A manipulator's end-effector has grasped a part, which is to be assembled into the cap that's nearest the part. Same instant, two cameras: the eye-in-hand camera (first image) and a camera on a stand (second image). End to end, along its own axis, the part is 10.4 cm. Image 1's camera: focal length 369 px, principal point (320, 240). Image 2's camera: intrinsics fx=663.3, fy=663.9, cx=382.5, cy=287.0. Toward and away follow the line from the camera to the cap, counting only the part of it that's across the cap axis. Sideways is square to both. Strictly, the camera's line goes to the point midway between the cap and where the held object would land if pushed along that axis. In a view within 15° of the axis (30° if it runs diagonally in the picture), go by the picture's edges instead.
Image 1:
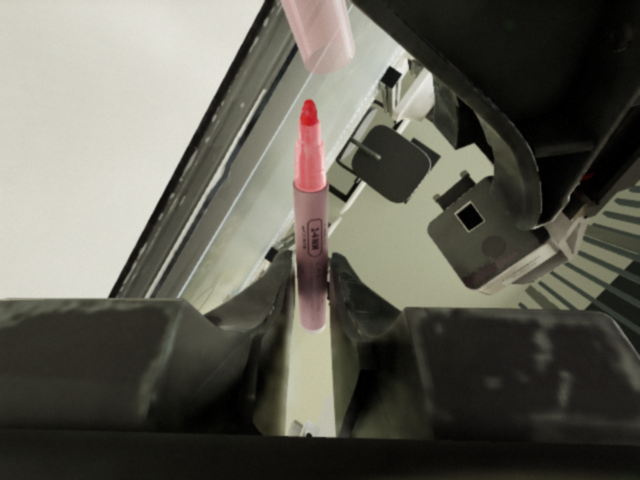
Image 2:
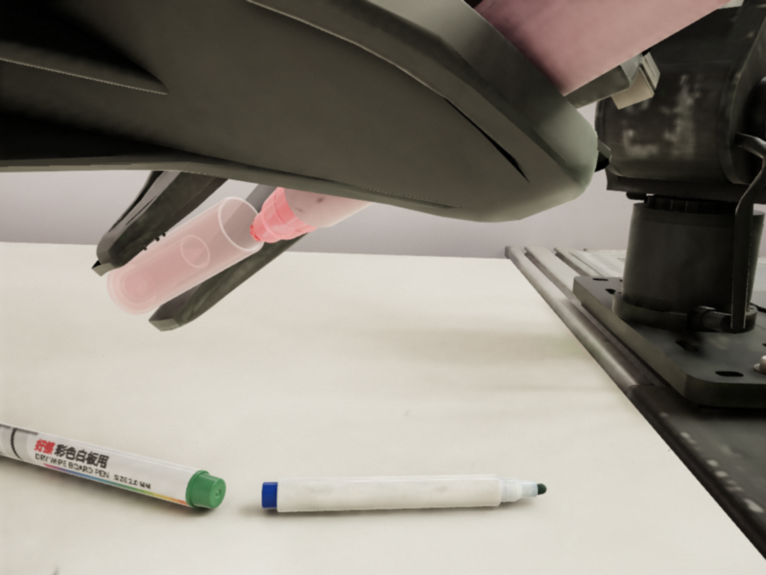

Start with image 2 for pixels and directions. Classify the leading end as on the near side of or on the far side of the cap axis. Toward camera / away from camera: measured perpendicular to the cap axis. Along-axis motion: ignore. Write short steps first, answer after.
Image 2: leading end at (255, 234), cap at (242, 224)
Image 1: leading end at (309, 99), cap at (329, 56)
Let g be the gap along the axis, d the offset away from image 2's camera, and s the offset downward in image 2
s ≈ 2.9 mm
In image 2 it looks 1.2 mm out along the axis: 0.75 g + 0.67 d - 0.01 s = 1.2
In image 1 it looks 7.9 mm out along the axis: 0.84 g - 0.27 d - 0.47 s = 7.9
Solving: g = 8.5 mm, d = -7.7 mm
Answer: near side
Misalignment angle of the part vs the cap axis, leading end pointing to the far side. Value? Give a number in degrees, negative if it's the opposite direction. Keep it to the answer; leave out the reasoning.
23
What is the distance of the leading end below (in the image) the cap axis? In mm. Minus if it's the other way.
2.9
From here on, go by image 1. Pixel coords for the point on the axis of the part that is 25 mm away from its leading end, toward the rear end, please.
(310, 179)
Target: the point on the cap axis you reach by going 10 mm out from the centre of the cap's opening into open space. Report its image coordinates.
(339, 90)
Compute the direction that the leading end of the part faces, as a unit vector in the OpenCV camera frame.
[0.00, -0.73, -0.69]
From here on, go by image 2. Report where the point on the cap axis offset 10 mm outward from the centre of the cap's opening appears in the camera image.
(275, 205)
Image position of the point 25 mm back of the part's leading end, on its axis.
(311, 194)
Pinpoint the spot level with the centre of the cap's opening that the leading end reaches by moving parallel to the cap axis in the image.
(227, 250)
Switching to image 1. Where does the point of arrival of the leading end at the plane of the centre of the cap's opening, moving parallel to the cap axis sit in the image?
(298, 71)
